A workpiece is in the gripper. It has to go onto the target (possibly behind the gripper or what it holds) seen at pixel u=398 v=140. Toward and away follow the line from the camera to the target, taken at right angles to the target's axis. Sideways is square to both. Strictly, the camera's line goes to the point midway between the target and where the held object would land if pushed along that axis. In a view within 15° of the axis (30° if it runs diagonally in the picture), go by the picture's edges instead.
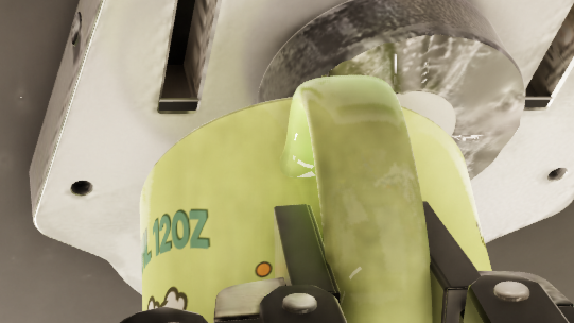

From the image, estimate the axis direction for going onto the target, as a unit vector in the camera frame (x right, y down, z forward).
[-0.19, -0.75, 0.63]

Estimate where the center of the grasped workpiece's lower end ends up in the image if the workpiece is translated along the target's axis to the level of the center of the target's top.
[291, 169]

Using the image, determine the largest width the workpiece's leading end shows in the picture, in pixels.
328 px

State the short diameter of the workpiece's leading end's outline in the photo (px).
185 px

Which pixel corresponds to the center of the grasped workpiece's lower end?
[301, 200]

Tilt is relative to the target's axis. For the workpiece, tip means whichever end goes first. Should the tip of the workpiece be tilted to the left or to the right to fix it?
The tip should be tilted to the left.

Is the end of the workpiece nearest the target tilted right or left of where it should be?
right

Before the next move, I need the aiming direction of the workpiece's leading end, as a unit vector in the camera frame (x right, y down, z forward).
[-0.05, -0.82, 0.57]

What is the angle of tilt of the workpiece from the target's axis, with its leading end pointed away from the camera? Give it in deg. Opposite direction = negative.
-2
